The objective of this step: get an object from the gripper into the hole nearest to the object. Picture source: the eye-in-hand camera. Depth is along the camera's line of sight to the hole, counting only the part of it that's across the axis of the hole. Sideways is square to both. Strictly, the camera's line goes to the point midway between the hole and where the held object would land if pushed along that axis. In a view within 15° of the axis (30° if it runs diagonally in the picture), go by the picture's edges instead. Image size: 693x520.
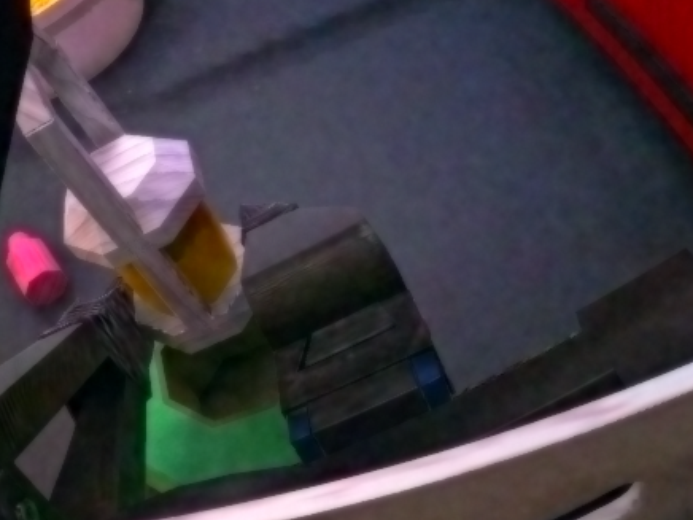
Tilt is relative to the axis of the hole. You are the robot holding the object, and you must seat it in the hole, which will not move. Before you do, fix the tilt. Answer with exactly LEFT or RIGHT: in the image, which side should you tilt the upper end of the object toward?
RIGHT

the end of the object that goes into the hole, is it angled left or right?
right

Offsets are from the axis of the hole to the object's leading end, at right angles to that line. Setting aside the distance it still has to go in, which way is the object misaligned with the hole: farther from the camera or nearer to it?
Nearer

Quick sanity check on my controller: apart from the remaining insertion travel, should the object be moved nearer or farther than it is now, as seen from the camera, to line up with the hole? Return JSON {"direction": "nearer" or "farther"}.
{"direction": "farther"}

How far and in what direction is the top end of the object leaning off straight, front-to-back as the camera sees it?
10° away from the camera

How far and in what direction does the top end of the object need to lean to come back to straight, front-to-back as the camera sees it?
10° toward the camera

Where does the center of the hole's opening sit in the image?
(227, 352)

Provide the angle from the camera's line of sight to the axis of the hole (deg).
33°

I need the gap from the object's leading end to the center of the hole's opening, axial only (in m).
0.0299 m

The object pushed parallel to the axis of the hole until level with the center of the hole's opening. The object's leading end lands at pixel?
(243, 352)
